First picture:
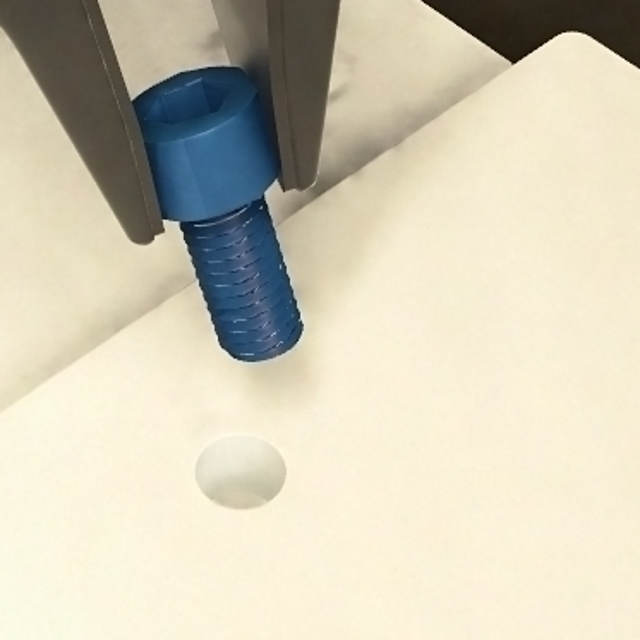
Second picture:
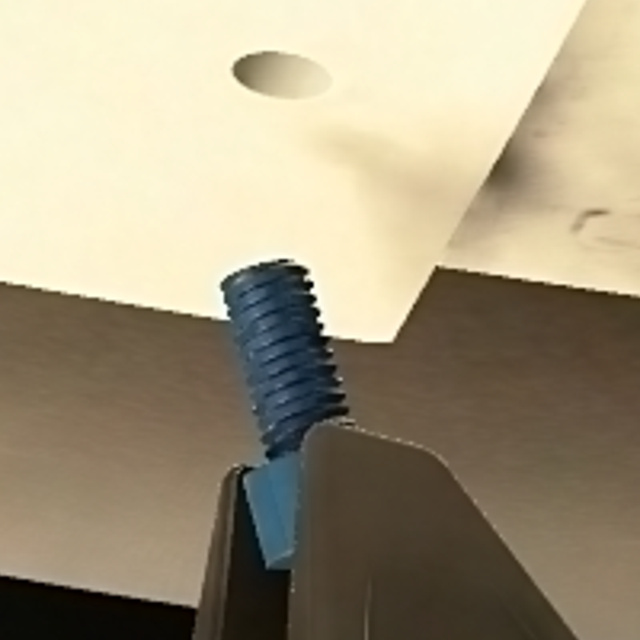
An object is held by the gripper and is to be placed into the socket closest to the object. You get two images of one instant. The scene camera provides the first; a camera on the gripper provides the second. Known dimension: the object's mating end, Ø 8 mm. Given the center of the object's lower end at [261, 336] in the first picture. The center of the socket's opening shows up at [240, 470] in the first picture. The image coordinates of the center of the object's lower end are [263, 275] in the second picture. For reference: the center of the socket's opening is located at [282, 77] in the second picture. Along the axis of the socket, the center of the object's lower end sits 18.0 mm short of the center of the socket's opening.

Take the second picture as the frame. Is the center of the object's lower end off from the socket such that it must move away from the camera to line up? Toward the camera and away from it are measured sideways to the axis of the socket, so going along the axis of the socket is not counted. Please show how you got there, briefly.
The second picture: leading end at [263, 275], socket at [282, 77]
The first picture: leading end at [261, 336], socket at [240, 470]
Let g be the gap along the axis, d the offset away from the second picture's camera, and s the offset to the right in the second picture
s ≈ 1.0 mm
In the second picture it looks 17.5 mm out along the axis: 0.89 g + 0.46 d = 17.5
In the first picture it looks 1.7 mm across the axis (right is positive): 0.71 d - 0.7 s = 1.7
Solving: g = 17.9 mm, d = 3.4 mm
Answer: no
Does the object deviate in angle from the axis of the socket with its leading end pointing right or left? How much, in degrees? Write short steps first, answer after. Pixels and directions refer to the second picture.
Leading end at [263, 275]
10 mm back along its center line: [293, 381]
If it were straight, that would be at [247, 383]
The difference has a component of 44.8 px right
At about 11.61 px/mm, that's 44.8 / 11.61 = 3.9 mm
Its tail end leans asin(3.9 / 10) = 23° that way, so its leading end points left
Answer: left, 23°
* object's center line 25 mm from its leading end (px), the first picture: [187, 104]
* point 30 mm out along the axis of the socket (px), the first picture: [245, 278]
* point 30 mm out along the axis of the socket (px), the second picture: [233, 393]
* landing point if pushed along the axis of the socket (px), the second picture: [290, 96]
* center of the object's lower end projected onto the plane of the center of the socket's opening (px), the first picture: [257, 445]
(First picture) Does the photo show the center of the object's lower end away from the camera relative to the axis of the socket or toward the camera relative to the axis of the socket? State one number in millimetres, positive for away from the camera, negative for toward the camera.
+3.2
